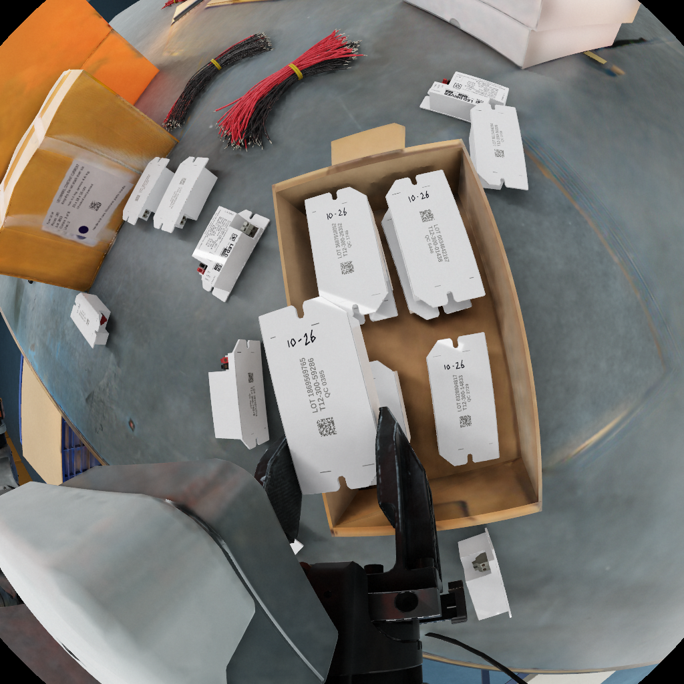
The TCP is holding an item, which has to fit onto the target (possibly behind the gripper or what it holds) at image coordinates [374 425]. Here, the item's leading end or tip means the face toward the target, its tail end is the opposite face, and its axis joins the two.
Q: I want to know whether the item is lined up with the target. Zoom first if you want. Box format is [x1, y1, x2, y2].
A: [210, 210, 550, 550]
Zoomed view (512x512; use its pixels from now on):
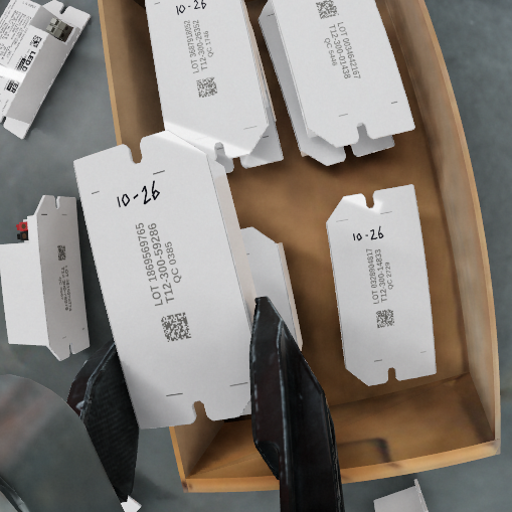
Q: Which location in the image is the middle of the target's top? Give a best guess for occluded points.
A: (247, 325)
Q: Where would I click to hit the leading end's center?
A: (190, 274)
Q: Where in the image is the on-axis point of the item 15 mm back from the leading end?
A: (177, 279)
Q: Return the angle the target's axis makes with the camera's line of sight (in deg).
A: 15
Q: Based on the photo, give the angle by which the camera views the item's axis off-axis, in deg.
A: 16
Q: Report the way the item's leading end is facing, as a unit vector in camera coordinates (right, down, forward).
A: [0.24, 0.05, 0.97]
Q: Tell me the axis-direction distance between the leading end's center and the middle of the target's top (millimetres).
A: 50.4
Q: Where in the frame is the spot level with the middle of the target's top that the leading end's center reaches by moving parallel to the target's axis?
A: (221, 261)
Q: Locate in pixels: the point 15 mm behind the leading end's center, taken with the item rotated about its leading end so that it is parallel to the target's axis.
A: (176, 280)
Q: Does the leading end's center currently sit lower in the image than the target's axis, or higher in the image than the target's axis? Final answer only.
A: higher
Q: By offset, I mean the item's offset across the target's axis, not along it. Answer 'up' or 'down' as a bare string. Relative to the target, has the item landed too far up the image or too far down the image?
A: up
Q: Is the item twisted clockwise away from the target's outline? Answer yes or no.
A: No
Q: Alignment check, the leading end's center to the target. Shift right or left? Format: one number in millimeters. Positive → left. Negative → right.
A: -11.7
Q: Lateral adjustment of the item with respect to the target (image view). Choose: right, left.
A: Right
